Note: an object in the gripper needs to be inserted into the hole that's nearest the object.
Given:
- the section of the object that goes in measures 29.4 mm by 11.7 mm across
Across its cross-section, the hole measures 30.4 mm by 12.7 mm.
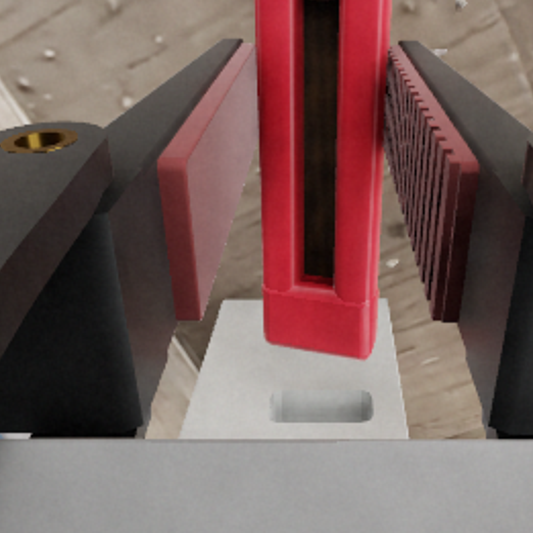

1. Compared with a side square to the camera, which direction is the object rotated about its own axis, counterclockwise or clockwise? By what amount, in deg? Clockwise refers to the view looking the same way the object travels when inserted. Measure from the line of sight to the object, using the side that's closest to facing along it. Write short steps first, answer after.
Across its leading end, its midline runs from (269, 335) to (372, 353)
Square to the camera, that would run from (266, 344) to (372, 344)
So it's rolled about 16° clockwise
=> clockwise, 16°

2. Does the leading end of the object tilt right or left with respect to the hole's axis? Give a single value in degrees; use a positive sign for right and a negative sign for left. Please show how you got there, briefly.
Leading end at (319, 344)
50 mm back along its center line: (320, 165)
If it were straight, that would be at (314, 168)
The difference has a component of 6.3 px right
At about 4.28 px/mm, that's 6.3 / 4.28 = 1.5 mm
Its back end leans asin(1.5 / 50) = 2° that way, so its leading end points left
=> -2

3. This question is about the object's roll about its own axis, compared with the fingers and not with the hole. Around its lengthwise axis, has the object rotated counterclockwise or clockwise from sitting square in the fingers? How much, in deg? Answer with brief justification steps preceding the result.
Across its leading end, its midline runs from (269, 335) to (372, 353)
Square in the fingers, that would run from (266, 344) to (372, 344)
So it's rolled about 16° clockwise
=> clockwise, 16°

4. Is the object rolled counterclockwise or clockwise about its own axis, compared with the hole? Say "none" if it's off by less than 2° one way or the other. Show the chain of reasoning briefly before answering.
Across its leading end, its midline runs from (269, 335) to (372, 353)
Matched to the hole, that would run from (266, 343) to (372, 345)
So it's rolled about 15° clockwise
=> clockwise

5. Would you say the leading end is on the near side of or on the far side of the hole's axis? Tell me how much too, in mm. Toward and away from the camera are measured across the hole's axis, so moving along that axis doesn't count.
near side, 4.8 mm

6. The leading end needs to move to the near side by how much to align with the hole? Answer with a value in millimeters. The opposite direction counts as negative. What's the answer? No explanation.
-4.8
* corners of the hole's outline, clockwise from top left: (270, 390), (371, 389), (374, 422), (266, 422)
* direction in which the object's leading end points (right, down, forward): [-0.01, 0.94, 0.34]
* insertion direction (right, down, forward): [0.02, 0.93, 0.37]
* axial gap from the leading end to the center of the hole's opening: 25.6 mm
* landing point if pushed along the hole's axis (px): (321, 418)
